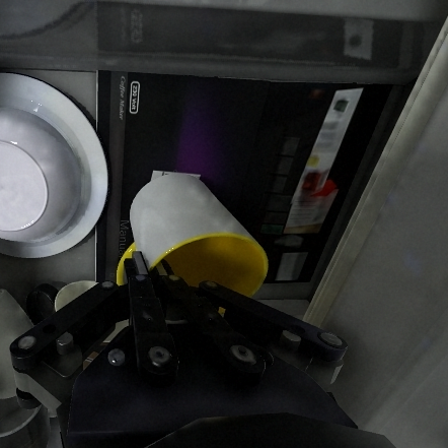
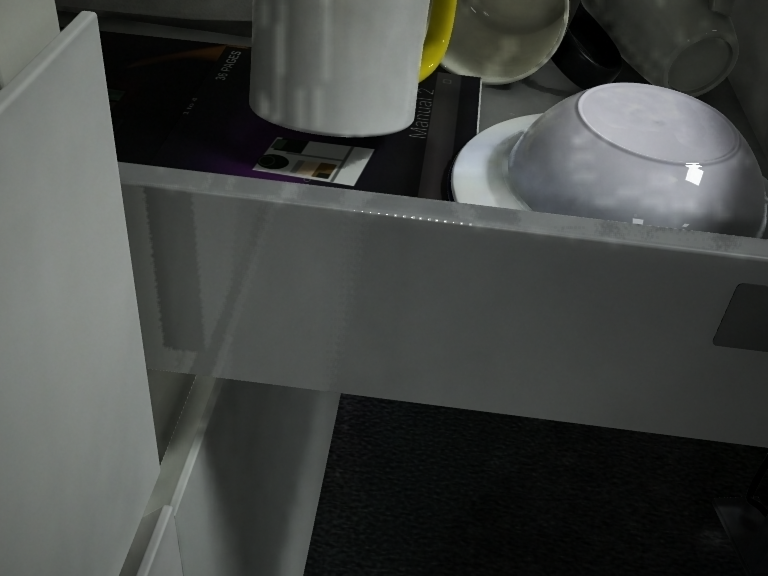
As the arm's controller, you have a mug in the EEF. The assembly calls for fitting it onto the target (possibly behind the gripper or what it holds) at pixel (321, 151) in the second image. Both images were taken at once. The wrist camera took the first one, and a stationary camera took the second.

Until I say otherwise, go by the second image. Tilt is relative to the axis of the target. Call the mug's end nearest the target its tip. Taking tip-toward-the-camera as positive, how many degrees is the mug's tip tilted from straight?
12 degrees
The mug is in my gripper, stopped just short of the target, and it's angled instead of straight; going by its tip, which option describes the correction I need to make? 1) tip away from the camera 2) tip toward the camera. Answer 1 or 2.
1
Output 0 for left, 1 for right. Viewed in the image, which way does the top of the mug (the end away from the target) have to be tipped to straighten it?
0
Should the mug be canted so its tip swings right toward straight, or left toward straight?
Right
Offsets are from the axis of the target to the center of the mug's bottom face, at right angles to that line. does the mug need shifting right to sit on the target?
no
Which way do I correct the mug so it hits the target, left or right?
left
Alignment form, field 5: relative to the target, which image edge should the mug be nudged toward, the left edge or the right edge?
Left edge
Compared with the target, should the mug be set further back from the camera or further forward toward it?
Further forward
